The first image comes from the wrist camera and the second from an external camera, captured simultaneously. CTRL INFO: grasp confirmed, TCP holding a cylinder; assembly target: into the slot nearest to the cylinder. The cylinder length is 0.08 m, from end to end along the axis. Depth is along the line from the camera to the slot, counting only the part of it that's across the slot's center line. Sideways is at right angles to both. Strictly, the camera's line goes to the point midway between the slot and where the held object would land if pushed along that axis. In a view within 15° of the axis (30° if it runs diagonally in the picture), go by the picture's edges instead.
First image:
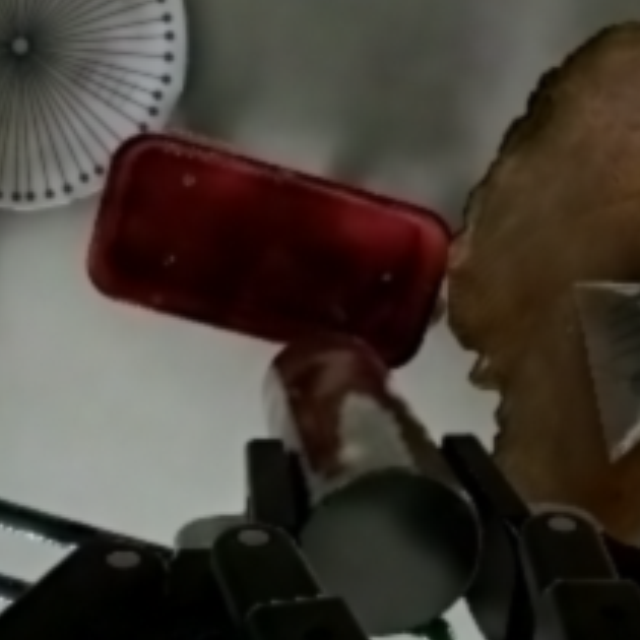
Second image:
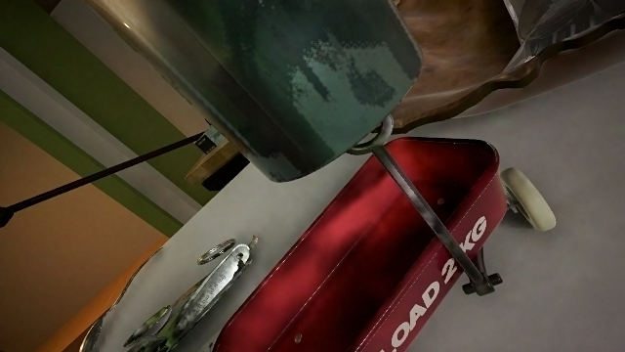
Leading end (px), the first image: (326, 394)
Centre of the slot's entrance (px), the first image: (271, 255)
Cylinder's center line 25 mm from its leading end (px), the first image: (340, 432)
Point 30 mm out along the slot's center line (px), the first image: (279, 278)
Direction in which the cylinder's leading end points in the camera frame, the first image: [-0.01, -0.24, 0.97]
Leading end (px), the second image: (336, 114)
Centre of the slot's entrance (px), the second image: (335, 259)
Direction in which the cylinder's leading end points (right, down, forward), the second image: [0.64, 0.67, 0.38]
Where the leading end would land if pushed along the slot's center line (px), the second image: (436, 238)
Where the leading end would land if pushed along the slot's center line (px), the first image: (310, 350)
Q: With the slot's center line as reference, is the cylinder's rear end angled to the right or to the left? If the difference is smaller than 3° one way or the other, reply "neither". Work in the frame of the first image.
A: neither
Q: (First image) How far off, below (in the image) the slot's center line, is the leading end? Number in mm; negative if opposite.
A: 27.2
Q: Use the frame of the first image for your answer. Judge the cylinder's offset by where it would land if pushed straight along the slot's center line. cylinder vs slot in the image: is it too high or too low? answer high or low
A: low
